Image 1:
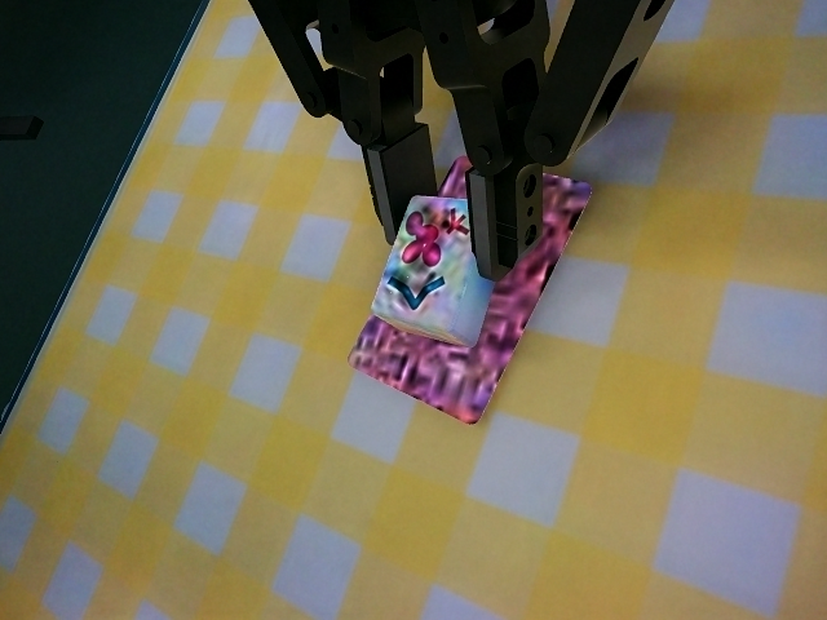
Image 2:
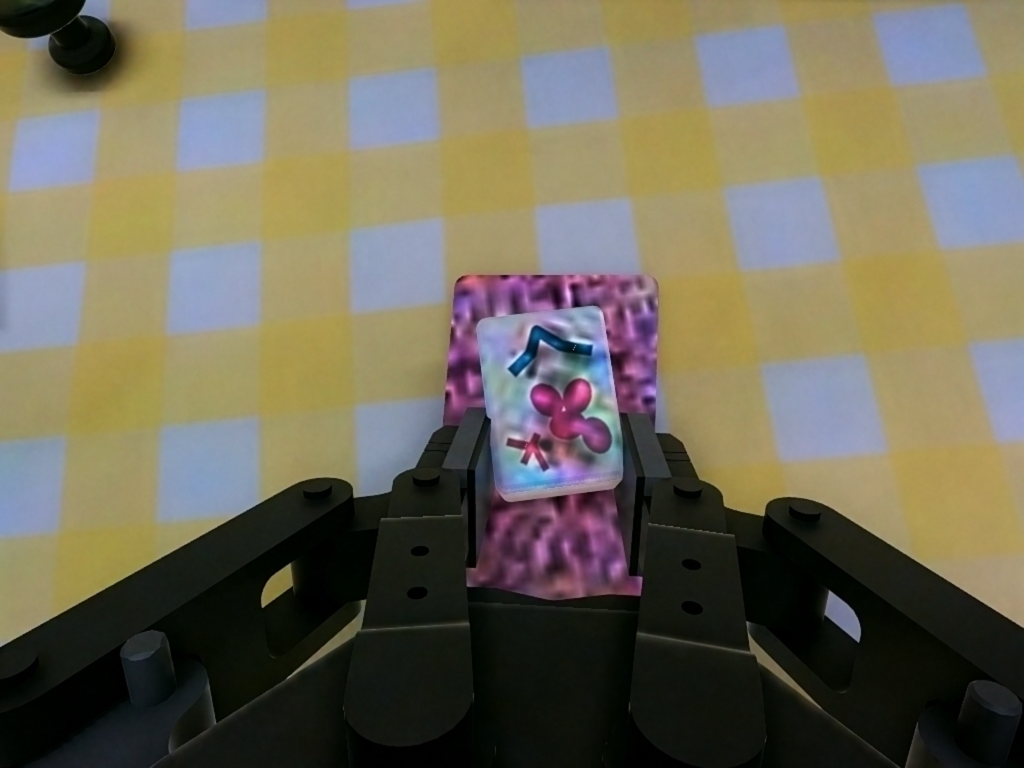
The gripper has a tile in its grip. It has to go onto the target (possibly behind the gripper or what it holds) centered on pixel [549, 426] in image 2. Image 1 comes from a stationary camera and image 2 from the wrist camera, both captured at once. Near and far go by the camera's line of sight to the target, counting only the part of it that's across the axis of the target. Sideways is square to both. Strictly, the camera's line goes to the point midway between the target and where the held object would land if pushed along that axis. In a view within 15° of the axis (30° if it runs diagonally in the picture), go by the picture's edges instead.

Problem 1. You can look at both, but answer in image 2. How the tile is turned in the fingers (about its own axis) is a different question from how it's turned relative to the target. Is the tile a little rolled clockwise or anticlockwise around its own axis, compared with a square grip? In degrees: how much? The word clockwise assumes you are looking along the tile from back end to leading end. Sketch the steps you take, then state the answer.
Across its leading end, its midline runs from (491, 421) to (607, 407)
Square in the fingers, that would run from (491, 412) to (608, 416)
So it's rolled about 9° anticlockwise
Answer: anticlockwise, 9°

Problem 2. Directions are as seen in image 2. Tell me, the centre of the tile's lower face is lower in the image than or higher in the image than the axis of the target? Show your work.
Leading end at (549, 414), target at (549, 426)
Gap along the axis ≈ 3.5 mm
Pushed straight on, it lands at (549, 417)
Its miss has a component of 8.9 px toward the top of the picture
Scale that way ≈ 3.69 px/mm
Offset = 8.9 / 3.69 = 2.4 mm
Answer: higher

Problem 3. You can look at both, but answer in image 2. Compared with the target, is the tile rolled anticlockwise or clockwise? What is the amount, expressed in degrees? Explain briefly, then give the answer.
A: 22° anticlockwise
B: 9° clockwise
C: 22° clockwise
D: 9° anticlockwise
Across its leading end, its midline runs from (491, 421) to (607, 407)
Matched to the target, that would run from (491, 412) to (608, 417)
So it's rolled about 9° anticlockwise
Answer: D

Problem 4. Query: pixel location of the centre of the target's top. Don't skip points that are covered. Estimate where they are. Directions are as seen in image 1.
(463, 278)

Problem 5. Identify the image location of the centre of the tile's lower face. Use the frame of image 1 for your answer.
(456, 281)

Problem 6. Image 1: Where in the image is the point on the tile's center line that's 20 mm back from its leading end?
(429, 257)

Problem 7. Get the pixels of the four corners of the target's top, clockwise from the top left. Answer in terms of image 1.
(454, 151), (596, 184), (473, 433), (344, 362)

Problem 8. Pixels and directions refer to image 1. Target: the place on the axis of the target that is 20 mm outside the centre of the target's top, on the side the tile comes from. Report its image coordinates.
(437, 255)

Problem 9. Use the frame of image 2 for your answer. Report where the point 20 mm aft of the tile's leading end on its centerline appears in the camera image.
(549, 395)

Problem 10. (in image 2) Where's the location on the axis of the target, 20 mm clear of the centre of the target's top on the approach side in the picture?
(548, 409)

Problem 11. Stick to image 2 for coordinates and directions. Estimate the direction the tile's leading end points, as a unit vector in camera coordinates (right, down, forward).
[0.06, 0.27, 0.96]

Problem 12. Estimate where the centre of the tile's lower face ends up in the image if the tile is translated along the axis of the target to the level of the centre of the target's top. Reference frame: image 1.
(460, 285)
